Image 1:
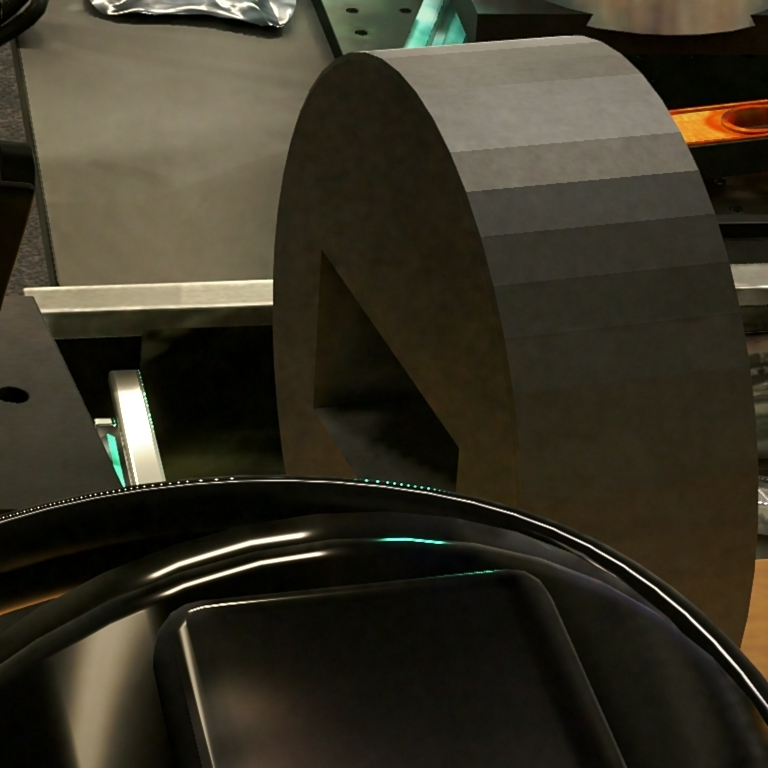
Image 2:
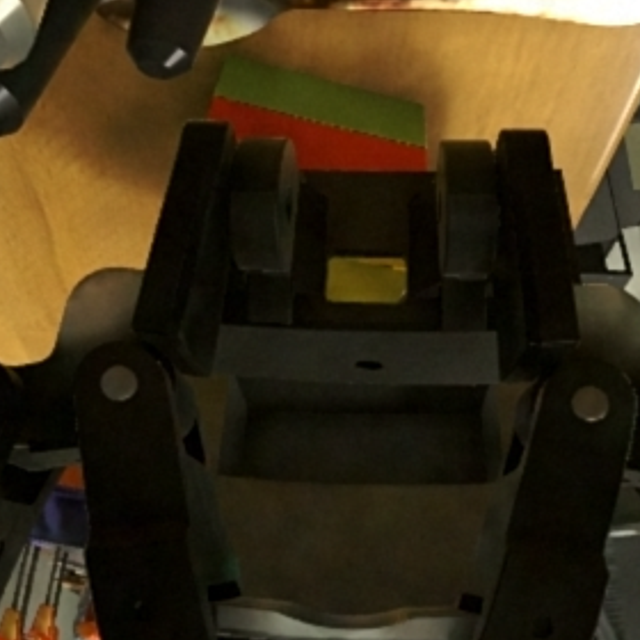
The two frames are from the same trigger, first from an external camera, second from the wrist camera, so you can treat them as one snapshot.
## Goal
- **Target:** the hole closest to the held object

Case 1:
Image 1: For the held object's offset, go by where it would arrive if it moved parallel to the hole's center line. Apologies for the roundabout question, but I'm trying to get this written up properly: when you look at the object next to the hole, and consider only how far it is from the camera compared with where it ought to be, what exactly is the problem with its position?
It's too far from the camera

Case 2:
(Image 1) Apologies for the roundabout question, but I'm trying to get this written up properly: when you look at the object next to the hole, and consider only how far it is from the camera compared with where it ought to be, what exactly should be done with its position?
Move it closer to the camera

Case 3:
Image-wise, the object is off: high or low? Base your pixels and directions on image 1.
Low

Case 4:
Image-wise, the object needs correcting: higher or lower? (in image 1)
Higher

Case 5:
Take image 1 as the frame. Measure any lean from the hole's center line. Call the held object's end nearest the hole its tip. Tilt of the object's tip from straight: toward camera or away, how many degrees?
Away, 4°

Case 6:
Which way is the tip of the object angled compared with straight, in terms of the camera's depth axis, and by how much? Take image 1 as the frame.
Away from the camera, 4°

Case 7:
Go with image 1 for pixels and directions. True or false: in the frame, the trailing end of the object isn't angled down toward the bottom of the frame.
True
